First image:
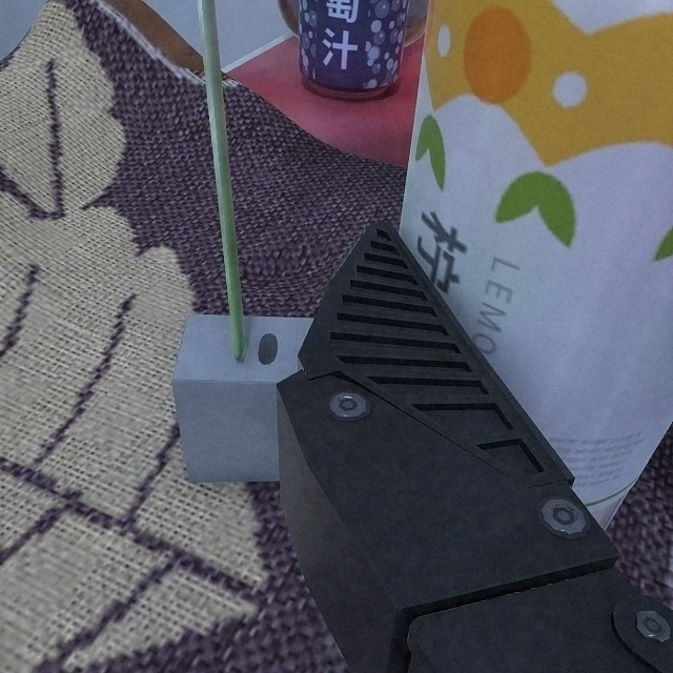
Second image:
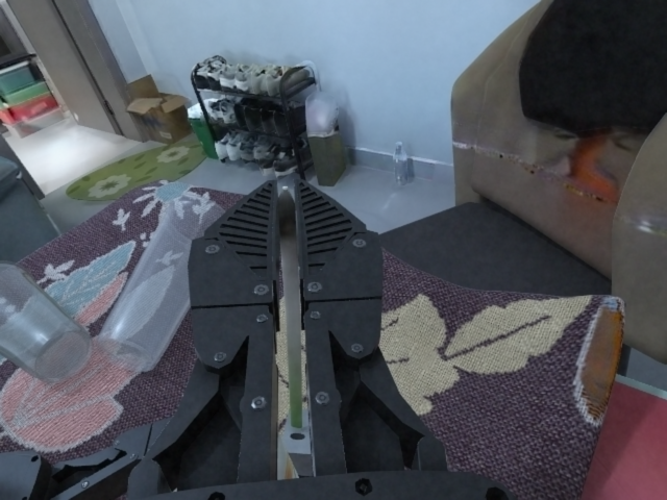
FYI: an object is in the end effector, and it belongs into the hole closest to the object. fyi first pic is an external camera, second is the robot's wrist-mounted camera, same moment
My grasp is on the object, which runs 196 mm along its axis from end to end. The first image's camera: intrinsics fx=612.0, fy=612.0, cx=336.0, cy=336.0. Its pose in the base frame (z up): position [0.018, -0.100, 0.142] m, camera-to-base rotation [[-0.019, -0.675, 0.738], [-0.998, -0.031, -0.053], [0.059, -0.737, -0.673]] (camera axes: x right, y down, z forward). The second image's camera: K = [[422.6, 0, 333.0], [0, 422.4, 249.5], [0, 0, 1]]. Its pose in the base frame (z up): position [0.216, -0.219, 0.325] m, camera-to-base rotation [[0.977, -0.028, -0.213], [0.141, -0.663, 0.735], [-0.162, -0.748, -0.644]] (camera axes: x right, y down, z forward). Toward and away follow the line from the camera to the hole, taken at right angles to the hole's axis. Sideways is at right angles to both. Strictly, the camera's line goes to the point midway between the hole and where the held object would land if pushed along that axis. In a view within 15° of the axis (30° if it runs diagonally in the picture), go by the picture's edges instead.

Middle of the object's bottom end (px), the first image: (240, 350)
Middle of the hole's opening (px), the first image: (268, 348)
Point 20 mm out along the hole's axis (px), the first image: (266, 282)
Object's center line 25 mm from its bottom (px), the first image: (230, 252)
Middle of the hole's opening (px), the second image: (297, 436)
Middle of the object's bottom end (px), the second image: (296, 426)
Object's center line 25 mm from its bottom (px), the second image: (295, 408)
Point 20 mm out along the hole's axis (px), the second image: (291, 422)
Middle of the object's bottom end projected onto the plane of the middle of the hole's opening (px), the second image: (296, 427)
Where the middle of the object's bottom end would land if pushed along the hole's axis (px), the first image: (240, 353)
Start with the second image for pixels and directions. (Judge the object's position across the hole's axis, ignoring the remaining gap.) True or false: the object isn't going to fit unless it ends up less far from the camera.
True
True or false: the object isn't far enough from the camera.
False
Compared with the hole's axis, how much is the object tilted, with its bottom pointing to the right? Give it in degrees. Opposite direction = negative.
-11
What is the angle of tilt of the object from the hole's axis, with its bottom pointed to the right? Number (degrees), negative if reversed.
-11
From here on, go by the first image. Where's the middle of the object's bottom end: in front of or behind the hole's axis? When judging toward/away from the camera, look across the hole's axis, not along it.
In front
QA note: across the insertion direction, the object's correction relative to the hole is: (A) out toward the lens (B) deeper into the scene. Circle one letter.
B
